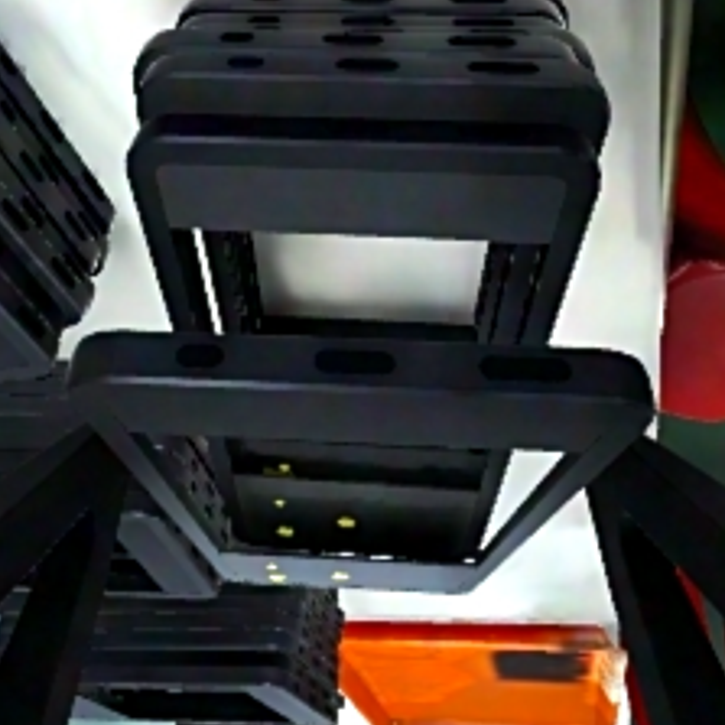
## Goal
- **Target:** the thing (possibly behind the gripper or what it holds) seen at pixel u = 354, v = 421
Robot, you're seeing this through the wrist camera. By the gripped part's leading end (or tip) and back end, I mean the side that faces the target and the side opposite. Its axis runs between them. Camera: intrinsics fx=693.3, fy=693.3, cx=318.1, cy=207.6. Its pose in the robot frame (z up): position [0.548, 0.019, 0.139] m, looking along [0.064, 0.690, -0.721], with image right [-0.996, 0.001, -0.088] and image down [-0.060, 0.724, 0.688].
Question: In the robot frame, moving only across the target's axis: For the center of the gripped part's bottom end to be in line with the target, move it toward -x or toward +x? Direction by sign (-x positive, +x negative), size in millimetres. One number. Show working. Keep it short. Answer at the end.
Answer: Move to the right ≈ 0.1 mm, along [-1.00, -0.01, 0.00]
Move further from the camera ≈ -5.2 mm, along [-0.01, 1.00, 0.00]
x: 0.1 × -1.0 + -5.2 × -0.01 = 0.0 mm
So: 0.0

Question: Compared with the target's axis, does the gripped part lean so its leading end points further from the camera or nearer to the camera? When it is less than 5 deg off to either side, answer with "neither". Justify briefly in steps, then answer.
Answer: If it were straight, the gripped part would be seen about 66° from end-on
It's seen about 77° from end-on
Its back end leans 77 - 66 = 11° further from the camera, so its leading end points nearer to the camera
So: Nearer

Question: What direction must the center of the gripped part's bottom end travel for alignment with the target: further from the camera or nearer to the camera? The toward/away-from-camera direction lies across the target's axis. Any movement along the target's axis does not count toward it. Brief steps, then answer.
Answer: Leading end at (349, 499), target at (354, 421)
Gap along the axis ≈ 15.9 mm
Pushed straight on, it lands at (353, 432)
Its miss has a component of 11.2 px further from the camera
Scale that way ≈ 2.17 px/mm
Offset = 11.2 / 2.17 = 5.2 mm
So: Nearer

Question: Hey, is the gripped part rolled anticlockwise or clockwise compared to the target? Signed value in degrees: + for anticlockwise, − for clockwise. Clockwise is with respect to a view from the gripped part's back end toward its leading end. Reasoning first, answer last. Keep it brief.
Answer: Across its leading end, its midline runs from (179, 490) to (523, 508)
Matched to the target, that would run from (180, 491) to (524, 507)
So it's rolled about 1° clockwise
So: -1

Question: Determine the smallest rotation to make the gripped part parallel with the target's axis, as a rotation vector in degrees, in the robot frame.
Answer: [10, 2, 0]

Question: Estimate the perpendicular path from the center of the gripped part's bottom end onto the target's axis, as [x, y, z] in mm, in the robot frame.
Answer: [0.0, -5.2, 0.0]
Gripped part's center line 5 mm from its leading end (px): (348, 523)
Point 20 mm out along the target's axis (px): (349, 508)
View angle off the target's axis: 61 deg
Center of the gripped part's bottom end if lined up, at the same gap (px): (350, 488)
